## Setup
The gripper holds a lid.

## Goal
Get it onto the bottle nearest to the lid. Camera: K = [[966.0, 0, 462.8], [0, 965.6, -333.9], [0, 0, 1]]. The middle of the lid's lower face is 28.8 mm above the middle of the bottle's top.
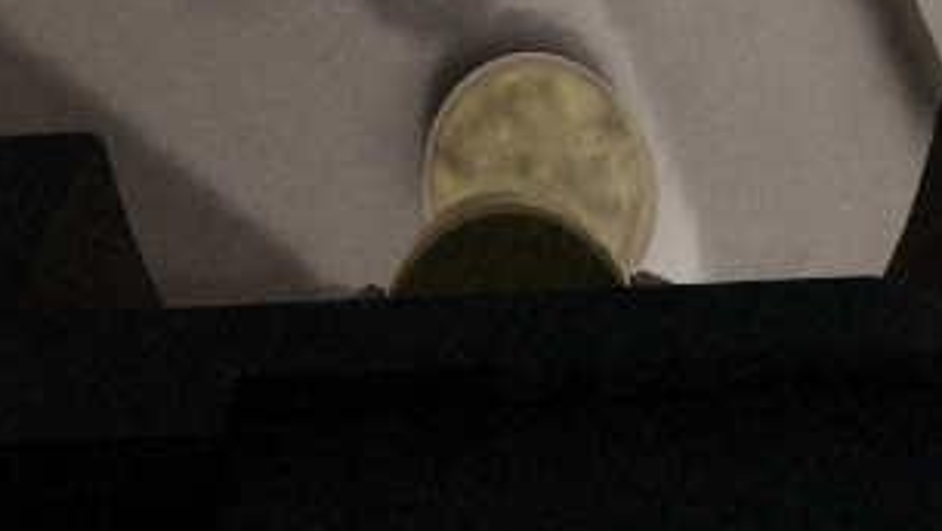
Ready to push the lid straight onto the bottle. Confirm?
Not yet. Shift the lid 10 mm right and 8 mm toward the top of the picture. Then push it straight on.
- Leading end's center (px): x=508, y=329
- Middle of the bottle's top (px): x=554, y=218
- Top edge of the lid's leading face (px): x=506, y=189
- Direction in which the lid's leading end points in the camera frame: [0.01, 0.30, 0.95]
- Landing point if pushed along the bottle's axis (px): x=499, y=270
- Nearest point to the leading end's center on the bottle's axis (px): x=574, y=267
